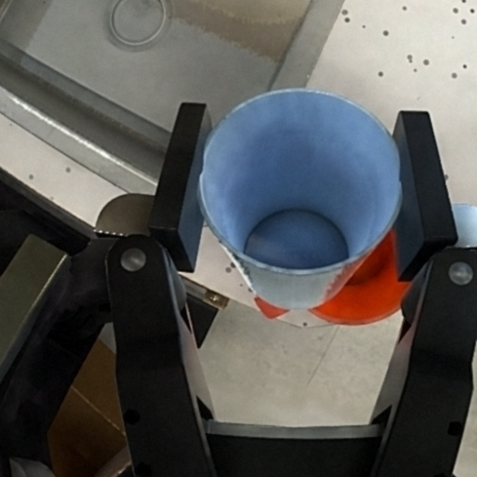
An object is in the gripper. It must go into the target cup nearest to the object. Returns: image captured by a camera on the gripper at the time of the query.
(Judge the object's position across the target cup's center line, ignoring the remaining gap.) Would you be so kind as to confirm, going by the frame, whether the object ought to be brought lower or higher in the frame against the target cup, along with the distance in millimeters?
Lower, 3 mm
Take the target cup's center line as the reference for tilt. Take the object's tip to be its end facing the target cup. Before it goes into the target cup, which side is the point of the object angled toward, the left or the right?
It's angled toward the left.
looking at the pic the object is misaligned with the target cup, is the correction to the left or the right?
to the right
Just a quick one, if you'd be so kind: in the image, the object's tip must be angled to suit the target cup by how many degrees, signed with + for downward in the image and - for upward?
-26°
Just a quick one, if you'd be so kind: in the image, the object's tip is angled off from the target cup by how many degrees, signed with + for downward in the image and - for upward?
+26°
